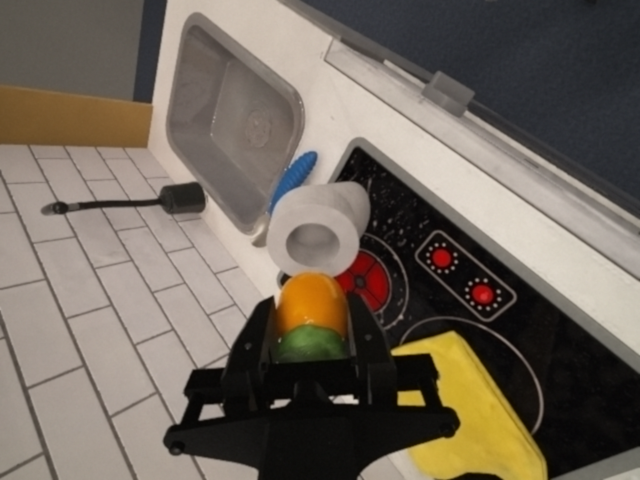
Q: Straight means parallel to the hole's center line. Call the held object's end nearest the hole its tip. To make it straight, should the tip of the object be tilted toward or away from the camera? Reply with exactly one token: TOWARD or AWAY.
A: AWAY

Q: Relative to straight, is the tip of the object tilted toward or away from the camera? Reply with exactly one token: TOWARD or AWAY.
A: TOWARD

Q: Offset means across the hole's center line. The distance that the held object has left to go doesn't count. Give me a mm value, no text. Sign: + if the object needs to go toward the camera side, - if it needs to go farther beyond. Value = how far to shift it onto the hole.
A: -10.1

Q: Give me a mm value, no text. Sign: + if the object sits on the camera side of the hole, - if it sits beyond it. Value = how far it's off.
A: 10.1
